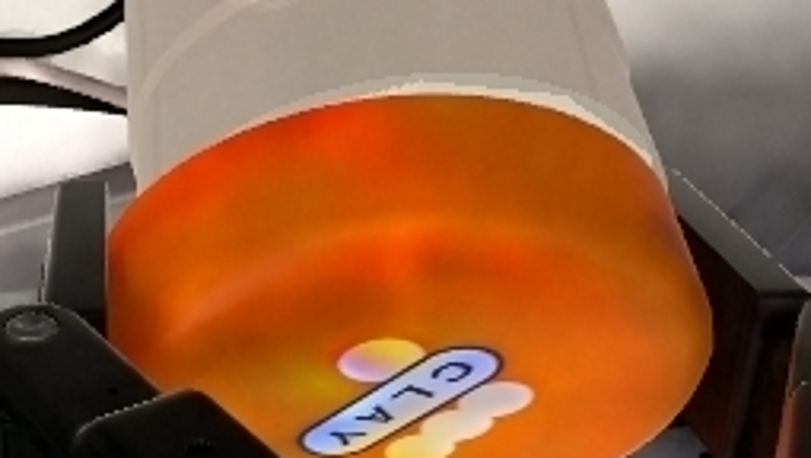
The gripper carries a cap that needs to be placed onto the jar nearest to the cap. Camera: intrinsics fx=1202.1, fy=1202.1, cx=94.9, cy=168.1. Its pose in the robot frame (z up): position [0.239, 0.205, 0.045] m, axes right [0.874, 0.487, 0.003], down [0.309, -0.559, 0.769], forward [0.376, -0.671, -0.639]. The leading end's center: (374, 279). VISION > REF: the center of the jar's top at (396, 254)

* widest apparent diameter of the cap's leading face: 579 px
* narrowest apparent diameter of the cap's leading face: 313 px
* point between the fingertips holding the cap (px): (348, 214)
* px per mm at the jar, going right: 7.9
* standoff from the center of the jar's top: 3.2 mm
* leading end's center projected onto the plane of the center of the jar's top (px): (370, 259)
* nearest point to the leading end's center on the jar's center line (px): (400, 274)
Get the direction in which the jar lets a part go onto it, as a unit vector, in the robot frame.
[0.00, 0.00, -1.00]
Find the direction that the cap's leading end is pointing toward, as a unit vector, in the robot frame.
[-0.01, 0.01, -1.00]
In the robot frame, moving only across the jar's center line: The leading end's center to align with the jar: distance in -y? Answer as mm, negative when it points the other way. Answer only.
-2.5
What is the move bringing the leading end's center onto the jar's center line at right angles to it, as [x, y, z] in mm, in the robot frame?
[2.2, 2.5, 0.0]
